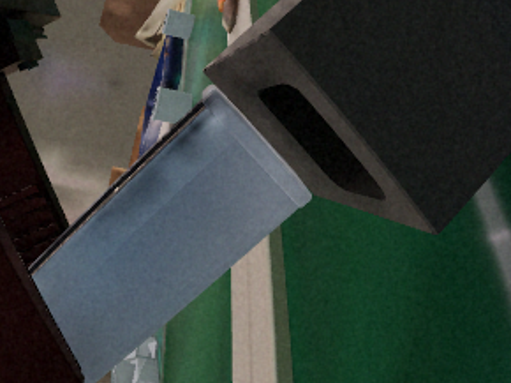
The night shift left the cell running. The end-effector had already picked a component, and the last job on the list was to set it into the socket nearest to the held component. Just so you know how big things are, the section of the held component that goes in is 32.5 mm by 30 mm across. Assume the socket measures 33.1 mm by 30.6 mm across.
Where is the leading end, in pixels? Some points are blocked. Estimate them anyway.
[260, 136]
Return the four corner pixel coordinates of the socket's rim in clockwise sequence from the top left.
[252, 91], [291, 81], [393, 203], [338, 188]
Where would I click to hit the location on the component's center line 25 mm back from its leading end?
[182, 207]
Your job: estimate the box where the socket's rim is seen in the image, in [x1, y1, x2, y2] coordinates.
[252, 81, 393, 203]
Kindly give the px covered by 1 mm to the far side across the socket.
1.1
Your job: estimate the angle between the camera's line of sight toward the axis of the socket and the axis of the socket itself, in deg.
75.9
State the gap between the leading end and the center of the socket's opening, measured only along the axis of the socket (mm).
7
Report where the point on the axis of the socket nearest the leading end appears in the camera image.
[296, 164]
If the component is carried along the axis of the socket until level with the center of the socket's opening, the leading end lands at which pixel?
[282, 115]
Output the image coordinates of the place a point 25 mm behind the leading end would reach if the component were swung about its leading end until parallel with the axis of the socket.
[183, 211]
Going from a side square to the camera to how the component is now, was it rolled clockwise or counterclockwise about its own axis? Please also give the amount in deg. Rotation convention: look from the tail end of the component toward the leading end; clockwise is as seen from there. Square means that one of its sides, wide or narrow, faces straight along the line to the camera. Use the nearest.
10.8° clockwise
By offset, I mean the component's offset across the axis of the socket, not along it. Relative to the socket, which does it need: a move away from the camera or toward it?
toward
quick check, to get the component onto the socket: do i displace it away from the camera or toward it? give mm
toward the camera, 7 mm
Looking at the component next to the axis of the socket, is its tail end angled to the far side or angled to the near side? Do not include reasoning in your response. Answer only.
far side
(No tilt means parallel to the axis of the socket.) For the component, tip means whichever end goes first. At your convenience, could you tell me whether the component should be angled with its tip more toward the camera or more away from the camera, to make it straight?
Away
